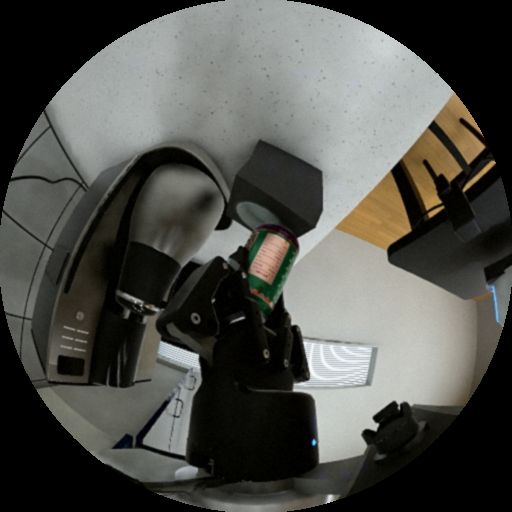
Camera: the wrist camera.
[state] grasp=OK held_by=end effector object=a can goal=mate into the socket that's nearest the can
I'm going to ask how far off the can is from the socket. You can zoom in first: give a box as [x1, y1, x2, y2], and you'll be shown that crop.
[190, 150, 340, 300]
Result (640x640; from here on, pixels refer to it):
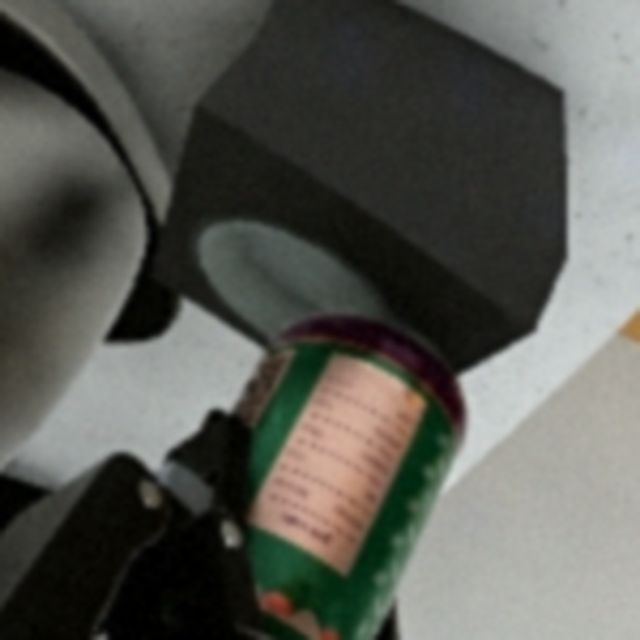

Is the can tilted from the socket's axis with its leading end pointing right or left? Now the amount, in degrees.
1.0° left

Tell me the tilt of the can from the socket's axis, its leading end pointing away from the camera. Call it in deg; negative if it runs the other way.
13.7

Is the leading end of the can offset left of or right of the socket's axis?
right

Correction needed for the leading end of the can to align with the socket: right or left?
left

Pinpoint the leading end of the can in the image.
[372, 379]

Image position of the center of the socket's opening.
[291, 298]

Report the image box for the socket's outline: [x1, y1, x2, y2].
[199, 221, 389, 366]

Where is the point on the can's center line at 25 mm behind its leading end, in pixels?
[337, 448]

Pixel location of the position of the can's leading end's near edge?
[412, 325]

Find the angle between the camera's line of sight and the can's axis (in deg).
51.5

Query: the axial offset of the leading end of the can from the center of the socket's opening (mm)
10.2

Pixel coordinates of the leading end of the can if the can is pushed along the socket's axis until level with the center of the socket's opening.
[389, 350]
